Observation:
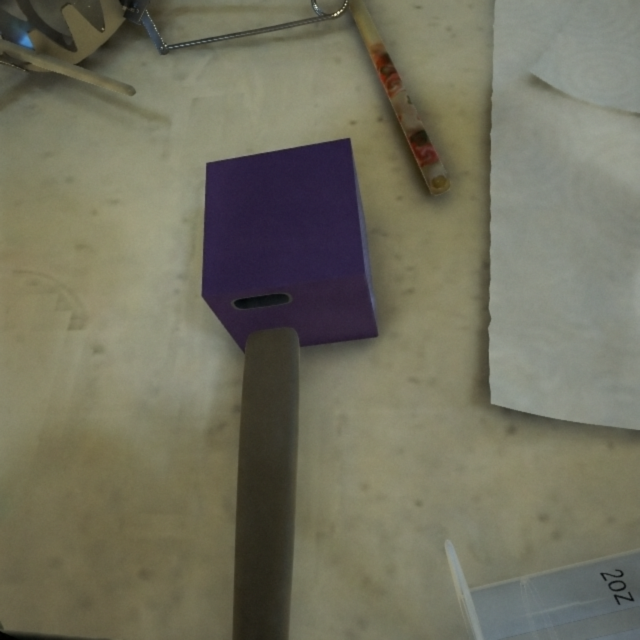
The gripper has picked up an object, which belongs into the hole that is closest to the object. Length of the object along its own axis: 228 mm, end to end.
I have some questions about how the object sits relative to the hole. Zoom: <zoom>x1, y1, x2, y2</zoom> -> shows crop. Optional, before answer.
<zoom>150, 270, 420, 540</zoom>
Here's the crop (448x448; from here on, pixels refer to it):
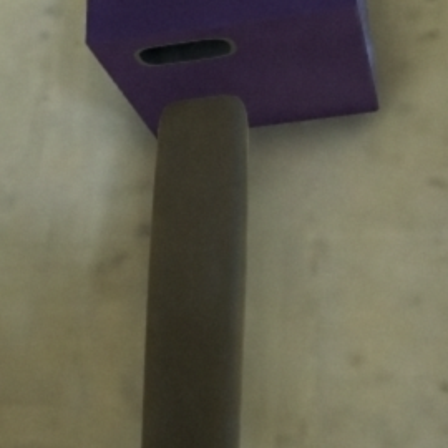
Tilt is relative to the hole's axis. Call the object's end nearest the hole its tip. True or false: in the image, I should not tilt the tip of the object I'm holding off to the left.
False
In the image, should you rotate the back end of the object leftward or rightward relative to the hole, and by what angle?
Rightward, 3°
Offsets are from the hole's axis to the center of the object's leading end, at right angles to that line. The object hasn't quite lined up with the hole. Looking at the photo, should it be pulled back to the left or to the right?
It should be pulled back to the left.
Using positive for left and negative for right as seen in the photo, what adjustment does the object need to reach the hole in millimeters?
+3.0 mm
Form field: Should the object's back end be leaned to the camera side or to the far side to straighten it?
The back end should be leaned 11° to the far side.
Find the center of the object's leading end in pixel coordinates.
[204, 101]
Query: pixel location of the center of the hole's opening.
[185, 52]
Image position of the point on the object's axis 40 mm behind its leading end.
[195, 328]
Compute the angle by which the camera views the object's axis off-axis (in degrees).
53°
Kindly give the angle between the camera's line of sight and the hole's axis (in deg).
61°
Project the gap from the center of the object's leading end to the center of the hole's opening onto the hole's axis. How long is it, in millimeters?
10.0 mm
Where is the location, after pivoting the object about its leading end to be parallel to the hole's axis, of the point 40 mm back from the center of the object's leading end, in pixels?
[210, 345]
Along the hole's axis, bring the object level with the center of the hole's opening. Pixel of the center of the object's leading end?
[202, 48]
